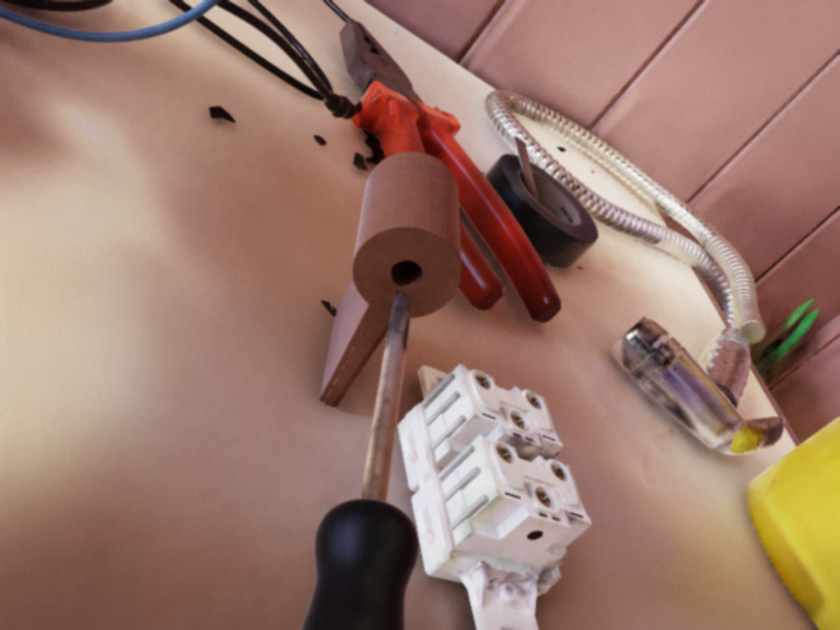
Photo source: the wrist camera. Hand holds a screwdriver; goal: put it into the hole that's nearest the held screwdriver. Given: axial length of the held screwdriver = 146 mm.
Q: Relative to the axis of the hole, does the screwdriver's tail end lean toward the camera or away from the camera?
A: Away
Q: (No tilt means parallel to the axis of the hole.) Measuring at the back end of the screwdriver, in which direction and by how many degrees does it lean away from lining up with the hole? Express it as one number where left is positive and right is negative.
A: +3°
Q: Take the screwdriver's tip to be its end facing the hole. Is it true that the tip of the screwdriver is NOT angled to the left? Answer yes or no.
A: yes
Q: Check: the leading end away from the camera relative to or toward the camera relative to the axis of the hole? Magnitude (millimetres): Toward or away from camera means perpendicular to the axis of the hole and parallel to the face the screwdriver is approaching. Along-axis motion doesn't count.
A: 0.5 mm away
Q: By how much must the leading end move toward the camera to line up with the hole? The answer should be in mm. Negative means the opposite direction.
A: +0.5
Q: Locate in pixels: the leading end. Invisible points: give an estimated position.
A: [403, 294]
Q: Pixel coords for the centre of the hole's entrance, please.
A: [406, 274]
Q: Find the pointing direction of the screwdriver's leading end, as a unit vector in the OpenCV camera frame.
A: [0.08, -0.66, 0.75]
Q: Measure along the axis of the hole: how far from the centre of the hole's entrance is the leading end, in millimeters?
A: 8.2 mm
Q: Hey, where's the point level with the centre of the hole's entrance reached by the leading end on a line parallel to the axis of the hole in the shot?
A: [405, 275]
